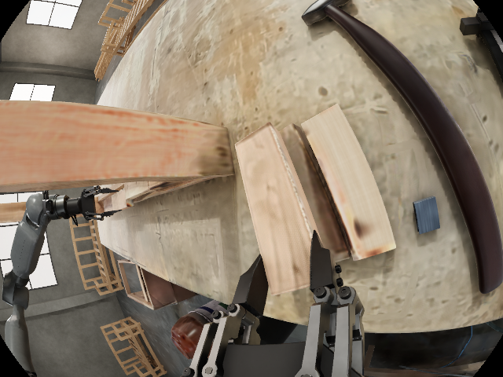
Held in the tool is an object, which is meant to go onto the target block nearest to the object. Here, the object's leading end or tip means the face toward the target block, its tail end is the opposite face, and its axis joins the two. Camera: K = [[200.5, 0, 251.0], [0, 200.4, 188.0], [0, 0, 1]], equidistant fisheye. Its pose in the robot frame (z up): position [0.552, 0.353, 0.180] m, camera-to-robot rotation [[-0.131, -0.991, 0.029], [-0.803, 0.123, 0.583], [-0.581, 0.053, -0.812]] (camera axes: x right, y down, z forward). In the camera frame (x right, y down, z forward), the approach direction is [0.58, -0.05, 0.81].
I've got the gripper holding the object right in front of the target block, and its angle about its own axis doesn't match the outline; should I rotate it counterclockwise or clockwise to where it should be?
Rotate it 4° clockwise.
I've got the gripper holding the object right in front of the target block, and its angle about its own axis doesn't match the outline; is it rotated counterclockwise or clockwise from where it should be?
It's rotated 4° counterclockwise from where it should be.
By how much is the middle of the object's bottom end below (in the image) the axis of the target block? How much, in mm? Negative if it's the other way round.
1.3
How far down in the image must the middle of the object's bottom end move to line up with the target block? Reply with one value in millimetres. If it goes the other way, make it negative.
-1.3
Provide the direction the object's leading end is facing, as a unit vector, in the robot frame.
[-0.34, 0.03, -0.94]
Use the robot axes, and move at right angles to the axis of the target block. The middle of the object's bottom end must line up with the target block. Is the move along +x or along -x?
+x
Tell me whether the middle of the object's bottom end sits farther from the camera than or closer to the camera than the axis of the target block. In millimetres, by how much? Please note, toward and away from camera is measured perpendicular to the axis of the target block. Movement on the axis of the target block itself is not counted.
Farther, 7.3 mm
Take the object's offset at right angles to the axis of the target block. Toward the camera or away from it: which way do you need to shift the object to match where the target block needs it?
Toward
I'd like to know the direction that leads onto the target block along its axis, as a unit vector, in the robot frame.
[0.00, 0.00, -1.00]
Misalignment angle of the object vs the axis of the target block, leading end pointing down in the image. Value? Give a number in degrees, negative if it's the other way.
20
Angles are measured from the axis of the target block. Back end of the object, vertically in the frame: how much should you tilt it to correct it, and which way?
20°, down
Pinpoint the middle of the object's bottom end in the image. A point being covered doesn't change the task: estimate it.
(282, 203)
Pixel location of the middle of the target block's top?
(302, 197)
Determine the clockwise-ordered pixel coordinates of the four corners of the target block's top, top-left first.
(257, 144), (292, 122), (350, 258), (307, 270)
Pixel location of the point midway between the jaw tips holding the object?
(290, 241)
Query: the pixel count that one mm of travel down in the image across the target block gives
0.9
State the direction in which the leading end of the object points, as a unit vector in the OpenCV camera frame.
[0.56, 0.30, 0.77]
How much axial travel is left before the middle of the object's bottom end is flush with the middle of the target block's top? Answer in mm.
Unclear at this size: roughly 24 to 47 mm. A closer look would help.
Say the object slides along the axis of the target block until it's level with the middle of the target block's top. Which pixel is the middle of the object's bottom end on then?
(297, 200)
